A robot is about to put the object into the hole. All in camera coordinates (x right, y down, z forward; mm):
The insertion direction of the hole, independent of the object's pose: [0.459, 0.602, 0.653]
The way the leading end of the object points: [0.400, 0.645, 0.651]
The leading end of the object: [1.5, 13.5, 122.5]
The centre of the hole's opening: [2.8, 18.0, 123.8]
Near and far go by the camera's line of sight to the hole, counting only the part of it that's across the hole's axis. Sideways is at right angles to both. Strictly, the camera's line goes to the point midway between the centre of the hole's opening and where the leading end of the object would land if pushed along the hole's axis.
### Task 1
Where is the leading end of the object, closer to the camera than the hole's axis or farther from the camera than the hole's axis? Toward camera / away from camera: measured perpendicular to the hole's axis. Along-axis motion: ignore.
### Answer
Farther
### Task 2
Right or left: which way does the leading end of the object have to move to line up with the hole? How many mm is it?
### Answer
Left, 2 mm
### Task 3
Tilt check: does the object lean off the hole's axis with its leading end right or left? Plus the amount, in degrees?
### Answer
Left, 4 degrees
